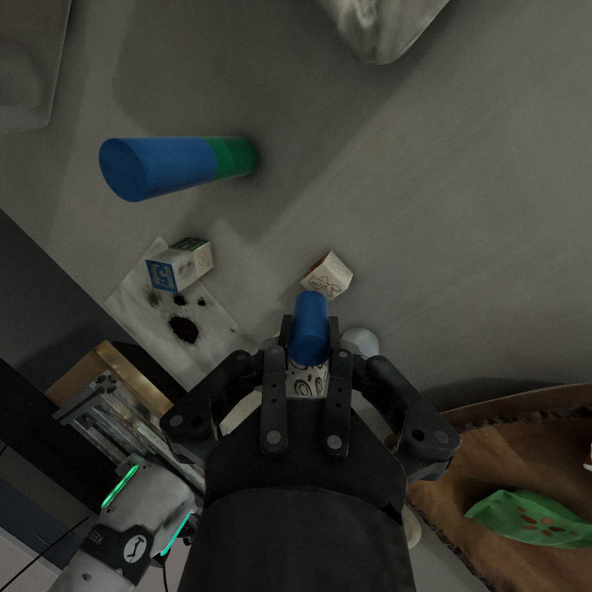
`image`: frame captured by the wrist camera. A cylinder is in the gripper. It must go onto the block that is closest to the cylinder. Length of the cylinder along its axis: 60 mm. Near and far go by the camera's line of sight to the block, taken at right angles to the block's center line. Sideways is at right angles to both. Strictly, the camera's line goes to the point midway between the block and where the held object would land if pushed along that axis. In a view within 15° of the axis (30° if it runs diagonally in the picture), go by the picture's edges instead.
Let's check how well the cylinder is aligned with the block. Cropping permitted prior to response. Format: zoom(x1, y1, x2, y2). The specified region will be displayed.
zoom(250, 230, 400, 380)
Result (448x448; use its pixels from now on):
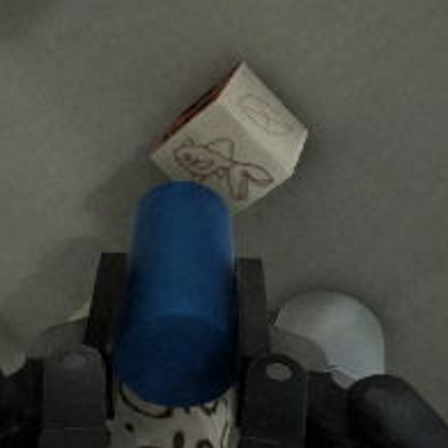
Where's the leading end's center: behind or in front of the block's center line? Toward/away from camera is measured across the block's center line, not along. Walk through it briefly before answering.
Leading end at (181, 223), block at (217, 166)
Gap along the axis ≈ 7.0 mm
Pushed straight on, it lands at (188, 211)
Its miss has a component of 53.3 px away from the viewer
Scale that way ≈ 2.87 px/mm
Offset = 53.3 / 2.87 = 18.6 mm
So: behind
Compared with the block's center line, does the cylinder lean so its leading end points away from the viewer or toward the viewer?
away
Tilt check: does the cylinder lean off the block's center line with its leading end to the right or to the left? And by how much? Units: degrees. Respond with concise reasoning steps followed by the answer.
Leading end at (181, 223)
50 mm back along its center line: (178, 334)
If it were straight, that would be at (121, 328)
The difference has a component of 52.2 px to the right
At about 4.17 px/mm, that's 52.2 / 4.17 = 12.5 mm
Its tail end leans asin(12.5 / 50) = 14° that way, so its leading end points to the left
So: 14 deg left
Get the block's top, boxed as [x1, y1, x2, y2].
[146, 97, 292, 229]
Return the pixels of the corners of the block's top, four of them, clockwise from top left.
(146, 157), (217, 97), (292, 176), (217, 229)
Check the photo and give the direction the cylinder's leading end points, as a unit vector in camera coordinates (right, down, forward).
[0.06, -0.51, 0.86]
